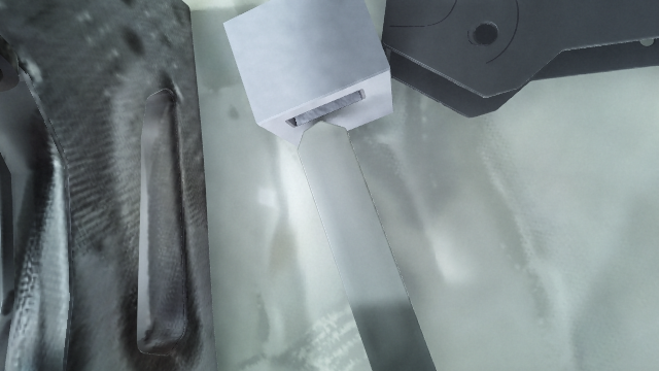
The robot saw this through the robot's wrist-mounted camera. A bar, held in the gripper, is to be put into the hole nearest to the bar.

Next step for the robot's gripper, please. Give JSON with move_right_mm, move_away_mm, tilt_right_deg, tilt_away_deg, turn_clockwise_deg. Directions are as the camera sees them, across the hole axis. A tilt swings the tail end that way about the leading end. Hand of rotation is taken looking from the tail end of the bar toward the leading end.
{"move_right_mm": 4.3, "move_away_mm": -3.6, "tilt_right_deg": 0, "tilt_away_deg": 2, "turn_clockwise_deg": -1}
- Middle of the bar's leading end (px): (314, 124)
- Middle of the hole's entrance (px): (326, 109)
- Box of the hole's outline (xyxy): [287, 89, 363, 126]
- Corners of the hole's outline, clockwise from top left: (287, 120), (360, 89), (363, 98), (295, 126)
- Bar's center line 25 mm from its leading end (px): (344, 208)
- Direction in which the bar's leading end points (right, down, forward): [-0.32, -0.93, 0.15]
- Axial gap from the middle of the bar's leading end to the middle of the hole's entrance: 0.002 m
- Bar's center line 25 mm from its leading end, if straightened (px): (344, 208)
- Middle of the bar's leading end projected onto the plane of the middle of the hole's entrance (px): (313, 118)
